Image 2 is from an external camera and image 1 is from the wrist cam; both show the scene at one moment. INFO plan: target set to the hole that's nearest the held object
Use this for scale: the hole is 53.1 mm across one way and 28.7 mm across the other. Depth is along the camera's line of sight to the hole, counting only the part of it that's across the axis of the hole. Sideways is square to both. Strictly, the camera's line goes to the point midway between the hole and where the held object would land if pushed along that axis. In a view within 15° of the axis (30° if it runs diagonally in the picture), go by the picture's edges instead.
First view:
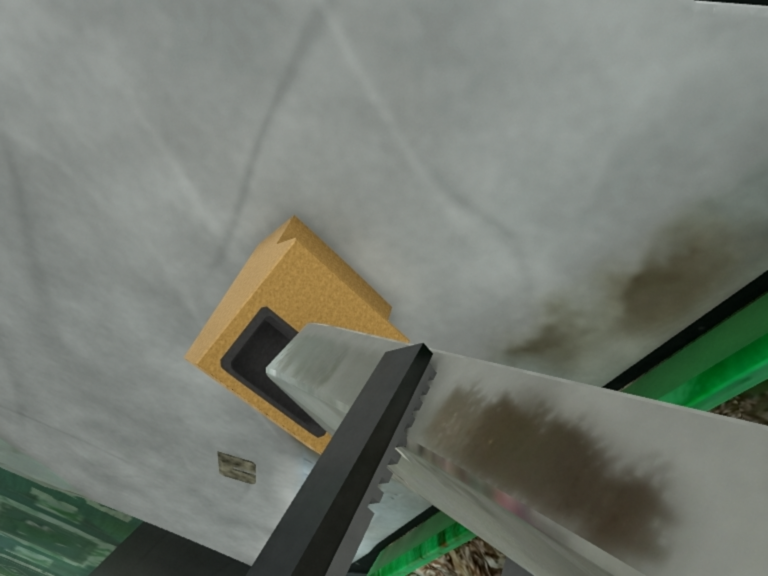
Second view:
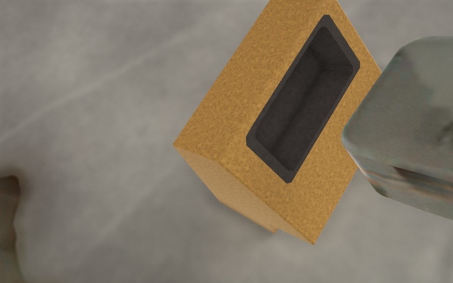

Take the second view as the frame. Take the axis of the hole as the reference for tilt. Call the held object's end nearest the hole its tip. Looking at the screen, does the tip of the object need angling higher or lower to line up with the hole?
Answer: Higher

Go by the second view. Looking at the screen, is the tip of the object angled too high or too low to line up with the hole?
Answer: Too low

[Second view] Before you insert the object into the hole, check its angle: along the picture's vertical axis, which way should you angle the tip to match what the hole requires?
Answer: Up

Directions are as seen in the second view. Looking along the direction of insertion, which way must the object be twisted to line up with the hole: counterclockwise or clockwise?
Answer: counterclockwise

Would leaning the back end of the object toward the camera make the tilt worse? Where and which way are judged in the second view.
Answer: Yes
